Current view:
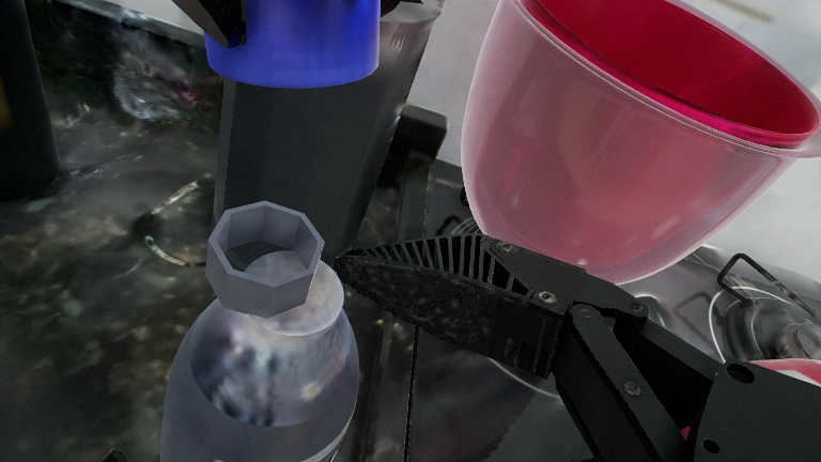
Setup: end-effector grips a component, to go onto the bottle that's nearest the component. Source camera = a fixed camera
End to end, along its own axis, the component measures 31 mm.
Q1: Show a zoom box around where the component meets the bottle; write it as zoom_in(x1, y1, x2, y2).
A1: zoom_in(60, 0, 500, 440)
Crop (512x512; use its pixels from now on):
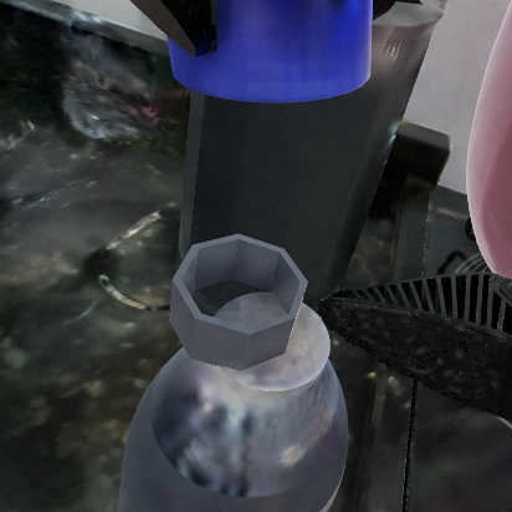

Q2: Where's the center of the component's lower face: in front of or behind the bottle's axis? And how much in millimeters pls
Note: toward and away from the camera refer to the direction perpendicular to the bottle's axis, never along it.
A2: 10 mm behind

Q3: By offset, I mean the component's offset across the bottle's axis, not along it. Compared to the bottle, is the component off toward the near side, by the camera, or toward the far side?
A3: Toward the far side, 10 mm.

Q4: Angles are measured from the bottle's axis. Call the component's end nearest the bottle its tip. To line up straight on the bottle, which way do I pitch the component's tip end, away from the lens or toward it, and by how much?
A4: Away from the lens, 13°

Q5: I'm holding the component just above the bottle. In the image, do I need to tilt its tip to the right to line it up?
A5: No

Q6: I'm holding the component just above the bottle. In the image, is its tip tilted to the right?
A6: Yes

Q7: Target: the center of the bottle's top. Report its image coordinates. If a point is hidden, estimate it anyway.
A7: (243, 280)

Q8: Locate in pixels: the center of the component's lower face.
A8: (274, 72)

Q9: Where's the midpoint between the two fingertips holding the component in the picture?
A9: (265, 45)

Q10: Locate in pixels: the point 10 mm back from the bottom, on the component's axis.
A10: (270, 3)

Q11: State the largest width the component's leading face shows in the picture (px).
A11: 198

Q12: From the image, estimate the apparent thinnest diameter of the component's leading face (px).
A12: 57

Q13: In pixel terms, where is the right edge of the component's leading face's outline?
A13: (370, 75)

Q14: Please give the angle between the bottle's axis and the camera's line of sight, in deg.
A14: 41

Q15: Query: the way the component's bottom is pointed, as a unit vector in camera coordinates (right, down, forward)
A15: [-0.06, 0.83, 0.55]

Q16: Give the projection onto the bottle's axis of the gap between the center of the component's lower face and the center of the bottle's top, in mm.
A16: 38

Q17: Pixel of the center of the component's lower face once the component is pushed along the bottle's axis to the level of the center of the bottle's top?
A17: (242, 242)
